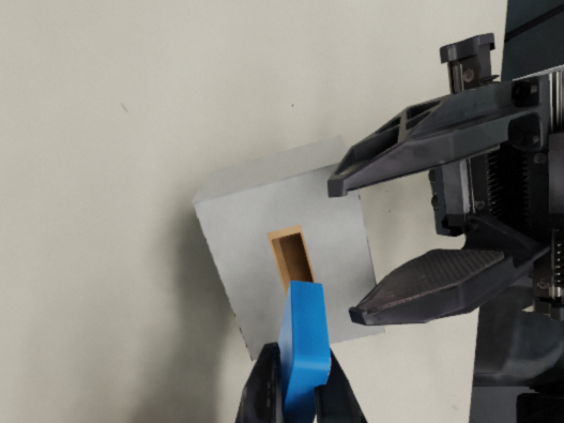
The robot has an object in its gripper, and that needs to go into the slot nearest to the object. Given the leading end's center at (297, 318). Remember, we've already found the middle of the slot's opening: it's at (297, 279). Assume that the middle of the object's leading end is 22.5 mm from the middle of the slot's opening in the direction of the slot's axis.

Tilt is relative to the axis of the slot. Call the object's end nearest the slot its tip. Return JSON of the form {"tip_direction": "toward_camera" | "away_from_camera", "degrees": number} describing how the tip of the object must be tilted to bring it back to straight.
{"tip_direction": "away_from_camera", "degrees": 12}
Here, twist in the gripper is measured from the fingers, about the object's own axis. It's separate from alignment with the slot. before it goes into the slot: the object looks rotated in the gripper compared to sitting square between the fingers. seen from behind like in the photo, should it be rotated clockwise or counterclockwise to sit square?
counterclockwise
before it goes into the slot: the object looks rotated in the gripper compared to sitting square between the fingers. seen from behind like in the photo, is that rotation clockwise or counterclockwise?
clockwise
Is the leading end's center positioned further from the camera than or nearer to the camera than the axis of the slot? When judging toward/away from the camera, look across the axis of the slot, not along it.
Further
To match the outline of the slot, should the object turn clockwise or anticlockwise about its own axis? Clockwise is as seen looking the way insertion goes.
Anticlockwise
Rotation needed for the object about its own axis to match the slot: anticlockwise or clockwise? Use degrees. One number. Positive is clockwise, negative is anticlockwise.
-23
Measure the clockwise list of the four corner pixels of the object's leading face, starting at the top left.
(290, 277), (322, 280), (303, 353), (276, 351)
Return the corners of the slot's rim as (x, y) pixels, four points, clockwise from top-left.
(270, 239), (300, 232), (322, 315), (295, 321)
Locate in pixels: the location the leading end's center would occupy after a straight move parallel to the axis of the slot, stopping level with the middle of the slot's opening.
(296, 284)
